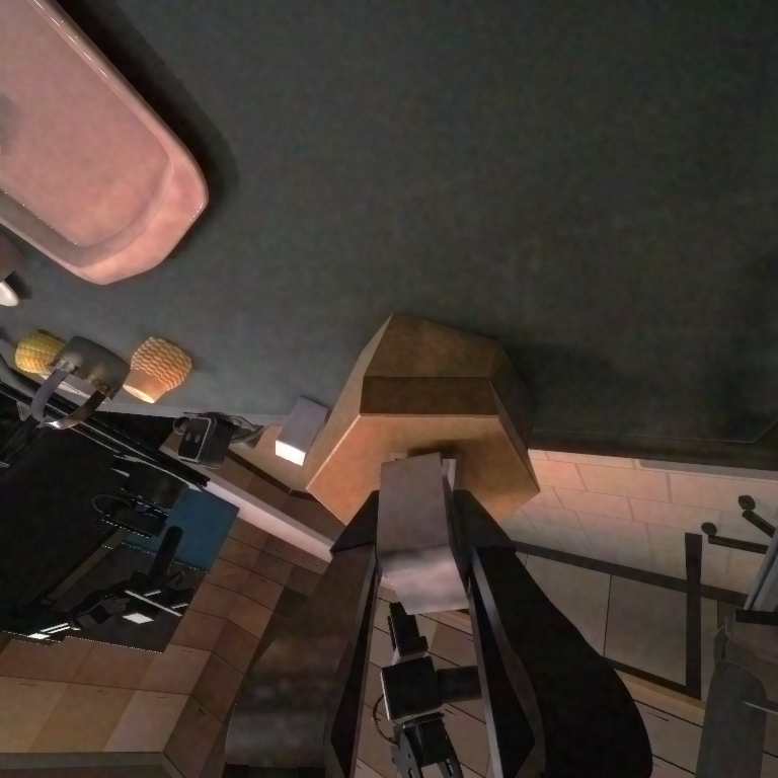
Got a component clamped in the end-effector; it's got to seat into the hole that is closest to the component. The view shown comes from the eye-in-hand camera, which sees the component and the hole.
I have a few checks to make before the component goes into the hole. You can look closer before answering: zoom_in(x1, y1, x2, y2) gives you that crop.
zoom_in(250, 360, 550, 660)
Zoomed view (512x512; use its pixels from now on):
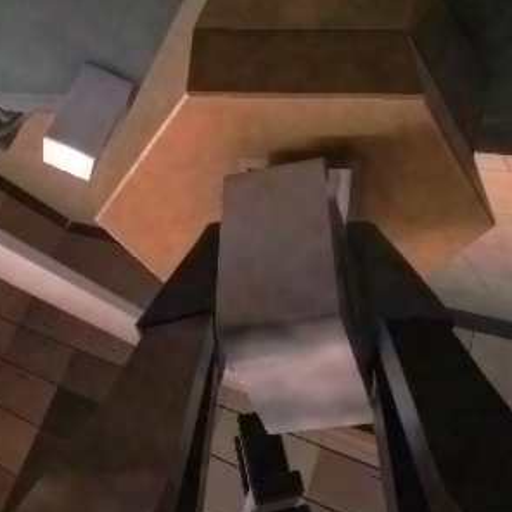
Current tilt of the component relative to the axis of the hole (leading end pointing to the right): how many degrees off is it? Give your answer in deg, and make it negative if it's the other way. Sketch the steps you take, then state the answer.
Leading end at [293, 220]
30 mm back along its center line: [300, 347]
If it were straight, that would be at [301, 351]
The difference has a component of 0.9 px to the left
At about 5.42 px/mm, that's 0.9 / 5.42 = 0.2 mm
Its tail end leans asin(0.2 / 30) = 0° that way
Answer: 0
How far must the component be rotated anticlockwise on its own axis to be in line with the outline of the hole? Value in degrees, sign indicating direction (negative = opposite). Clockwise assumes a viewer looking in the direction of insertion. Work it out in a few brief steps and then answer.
Across its leading end, its midline runs from [247, 228] to [340, 212]
Matched to the hole, that would run from [245, 219] to [341, 221]
So it's rolled about 16° anticlockwise
Answer: -16
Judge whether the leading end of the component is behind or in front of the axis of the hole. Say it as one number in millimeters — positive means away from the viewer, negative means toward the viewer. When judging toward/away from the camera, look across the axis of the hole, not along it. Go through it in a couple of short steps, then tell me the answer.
Leading end at [293, 220], hole at [294, 224]
Gap along the axis ≈ 5.3 mm
Pushed straight in, it lands at [292, 201]
Its miss has a component of 23.1 px toward the viewer
Scale that way ≈ 2.75 px/mm
Offset = 23.1 / 2.75 = 8.4 mm
Answer: -8.4
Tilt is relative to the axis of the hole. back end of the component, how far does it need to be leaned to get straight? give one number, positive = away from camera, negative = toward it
+3°
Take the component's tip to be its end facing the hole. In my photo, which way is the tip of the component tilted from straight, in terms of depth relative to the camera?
Away from the camera
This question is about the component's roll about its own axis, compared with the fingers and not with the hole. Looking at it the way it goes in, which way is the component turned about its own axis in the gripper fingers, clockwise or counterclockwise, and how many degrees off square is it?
15° counterclockwise
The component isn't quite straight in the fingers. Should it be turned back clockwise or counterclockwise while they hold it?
It should be turned back clockwise, 15 degrees.
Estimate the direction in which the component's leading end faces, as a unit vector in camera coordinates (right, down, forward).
[0.03, -0.58, 0.81]
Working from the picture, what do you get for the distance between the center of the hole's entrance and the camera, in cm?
16.6 cm
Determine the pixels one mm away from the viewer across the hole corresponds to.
2.7
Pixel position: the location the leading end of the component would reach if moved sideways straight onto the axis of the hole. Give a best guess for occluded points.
[295, 243]
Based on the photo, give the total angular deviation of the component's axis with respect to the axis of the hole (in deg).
3
